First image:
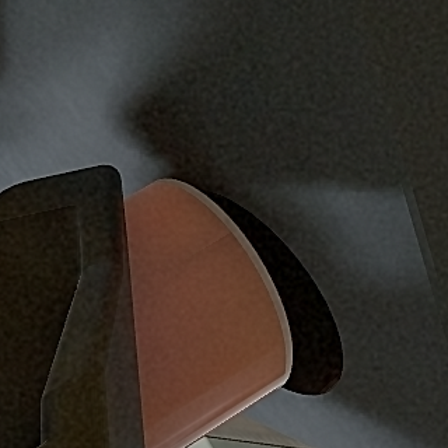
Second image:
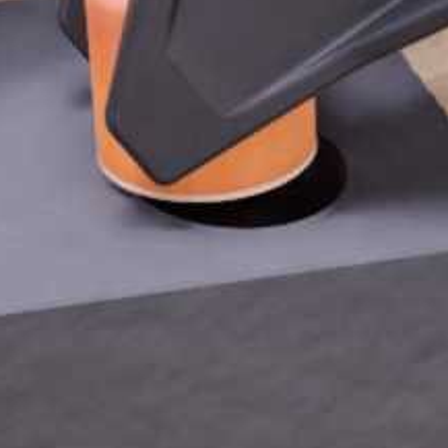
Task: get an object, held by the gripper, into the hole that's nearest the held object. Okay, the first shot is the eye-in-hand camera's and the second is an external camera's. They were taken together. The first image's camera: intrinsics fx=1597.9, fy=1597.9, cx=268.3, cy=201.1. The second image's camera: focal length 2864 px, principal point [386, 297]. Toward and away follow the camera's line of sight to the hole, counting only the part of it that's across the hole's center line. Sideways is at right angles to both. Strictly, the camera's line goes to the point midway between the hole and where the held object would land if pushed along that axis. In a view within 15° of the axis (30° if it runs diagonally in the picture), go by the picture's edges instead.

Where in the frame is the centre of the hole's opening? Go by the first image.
[249, 294]

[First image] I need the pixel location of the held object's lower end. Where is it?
[215, 285]

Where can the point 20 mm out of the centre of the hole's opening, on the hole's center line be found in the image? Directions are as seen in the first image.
[120, 400]

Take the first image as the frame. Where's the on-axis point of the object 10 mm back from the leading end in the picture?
[144, 328]

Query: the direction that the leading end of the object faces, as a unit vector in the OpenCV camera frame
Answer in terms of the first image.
[0.76, -0.45, 0.47]

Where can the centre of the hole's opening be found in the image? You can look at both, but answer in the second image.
[234, 166]

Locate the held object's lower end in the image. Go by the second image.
[207, 149]

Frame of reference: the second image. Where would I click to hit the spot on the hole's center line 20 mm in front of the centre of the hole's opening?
[243, 26]

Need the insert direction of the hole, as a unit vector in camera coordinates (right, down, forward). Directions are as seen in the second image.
[-0.08, 0.82, 0.56]

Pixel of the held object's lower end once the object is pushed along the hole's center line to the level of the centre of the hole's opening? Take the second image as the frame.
[206, 162]

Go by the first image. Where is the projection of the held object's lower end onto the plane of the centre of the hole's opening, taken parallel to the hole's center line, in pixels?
[226, 276]

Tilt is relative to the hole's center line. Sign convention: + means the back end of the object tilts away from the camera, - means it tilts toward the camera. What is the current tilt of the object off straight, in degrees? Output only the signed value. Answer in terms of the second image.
+3

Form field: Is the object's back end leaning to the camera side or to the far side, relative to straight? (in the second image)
The back end leans 3° to the far side.

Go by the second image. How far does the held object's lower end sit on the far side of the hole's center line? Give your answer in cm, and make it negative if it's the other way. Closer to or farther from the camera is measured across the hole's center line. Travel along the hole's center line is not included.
0.0

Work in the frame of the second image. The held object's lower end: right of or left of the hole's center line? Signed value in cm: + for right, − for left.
-0.4

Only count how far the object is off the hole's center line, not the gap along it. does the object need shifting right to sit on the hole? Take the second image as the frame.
yes

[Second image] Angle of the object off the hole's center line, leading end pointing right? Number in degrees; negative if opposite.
6

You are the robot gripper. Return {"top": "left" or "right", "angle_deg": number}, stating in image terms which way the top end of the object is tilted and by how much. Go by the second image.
{"top": "left", "angle_deg": 6}
